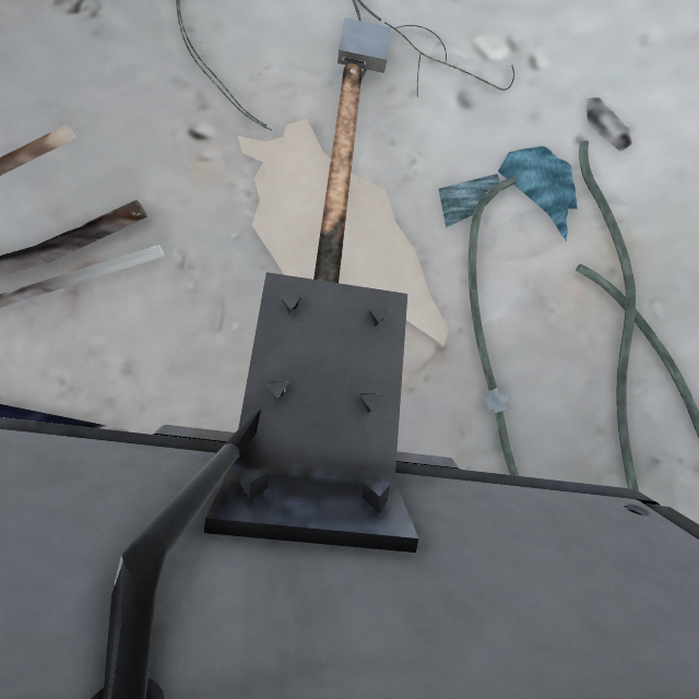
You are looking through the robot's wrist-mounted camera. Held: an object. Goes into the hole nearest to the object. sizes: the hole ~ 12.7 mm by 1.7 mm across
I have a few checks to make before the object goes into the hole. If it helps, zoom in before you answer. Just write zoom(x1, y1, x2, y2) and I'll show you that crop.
zoom(300, 20, 410, 130)
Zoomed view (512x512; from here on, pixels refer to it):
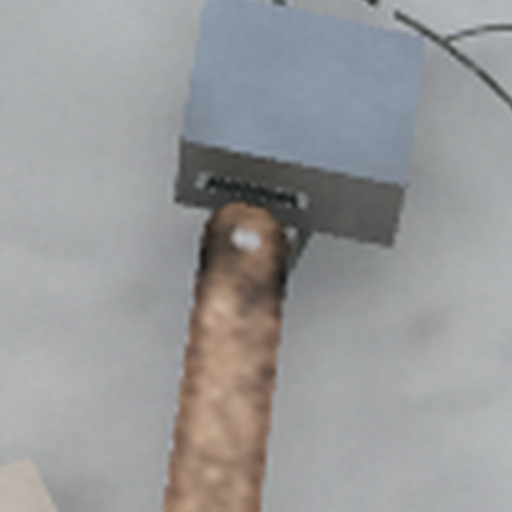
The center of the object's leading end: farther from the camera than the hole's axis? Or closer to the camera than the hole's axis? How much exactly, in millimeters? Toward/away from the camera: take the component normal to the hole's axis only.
1.7 mm farther
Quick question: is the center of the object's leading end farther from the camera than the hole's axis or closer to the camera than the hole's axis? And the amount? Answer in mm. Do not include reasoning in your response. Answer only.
1.7 mm farther
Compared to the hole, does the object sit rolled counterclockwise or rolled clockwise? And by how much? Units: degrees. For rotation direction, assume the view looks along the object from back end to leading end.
2° clockwise
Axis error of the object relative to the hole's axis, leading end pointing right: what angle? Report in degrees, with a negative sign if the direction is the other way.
-1
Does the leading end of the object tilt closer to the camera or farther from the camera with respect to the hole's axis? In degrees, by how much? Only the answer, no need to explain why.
7° farther
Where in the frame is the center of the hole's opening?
[252, 191]
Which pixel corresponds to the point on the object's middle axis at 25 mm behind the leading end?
[235, 325]
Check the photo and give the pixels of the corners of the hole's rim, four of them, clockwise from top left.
[207, 176], [299, 195], [297, 206], [206, 187]
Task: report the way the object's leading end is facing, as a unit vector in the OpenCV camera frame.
[0.08, -0.90, 0.43]
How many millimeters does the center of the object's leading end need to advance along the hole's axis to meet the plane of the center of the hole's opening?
1.3 mm
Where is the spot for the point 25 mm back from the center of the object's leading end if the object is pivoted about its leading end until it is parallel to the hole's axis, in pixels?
[229, 347]
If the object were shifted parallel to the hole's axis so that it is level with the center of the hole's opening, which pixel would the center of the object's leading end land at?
[251, 203]
